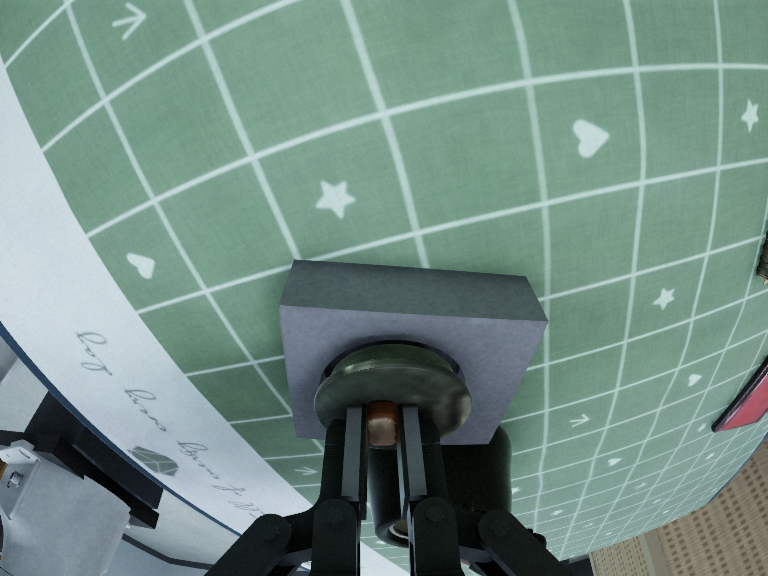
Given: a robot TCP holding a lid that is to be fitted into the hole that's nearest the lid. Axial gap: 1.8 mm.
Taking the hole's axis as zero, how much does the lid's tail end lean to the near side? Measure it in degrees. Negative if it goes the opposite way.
-4
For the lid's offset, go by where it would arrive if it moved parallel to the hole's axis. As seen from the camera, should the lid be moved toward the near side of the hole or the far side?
far
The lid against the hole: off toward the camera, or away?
toward the camera
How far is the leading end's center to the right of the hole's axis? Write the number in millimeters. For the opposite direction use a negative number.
0
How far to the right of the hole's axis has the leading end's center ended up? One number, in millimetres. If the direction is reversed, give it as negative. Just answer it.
0
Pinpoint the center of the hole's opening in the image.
(392, 392)
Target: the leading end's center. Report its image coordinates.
(392, 384)
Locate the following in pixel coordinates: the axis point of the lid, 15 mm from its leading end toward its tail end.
(393, 416)
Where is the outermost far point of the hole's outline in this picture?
(393, 431)
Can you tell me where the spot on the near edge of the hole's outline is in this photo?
(391, 339)
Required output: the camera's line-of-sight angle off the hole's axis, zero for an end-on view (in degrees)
51
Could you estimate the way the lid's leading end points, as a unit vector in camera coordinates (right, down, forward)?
[0.00, -0.64, 0.77]
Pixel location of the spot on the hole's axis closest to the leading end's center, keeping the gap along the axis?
(392, 395)
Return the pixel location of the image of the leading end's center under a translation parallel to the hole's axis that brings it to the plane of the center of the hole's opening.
(392, 381)
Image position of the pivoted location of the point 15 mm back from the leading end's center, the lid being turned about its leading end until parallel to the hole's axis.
(393, 415)
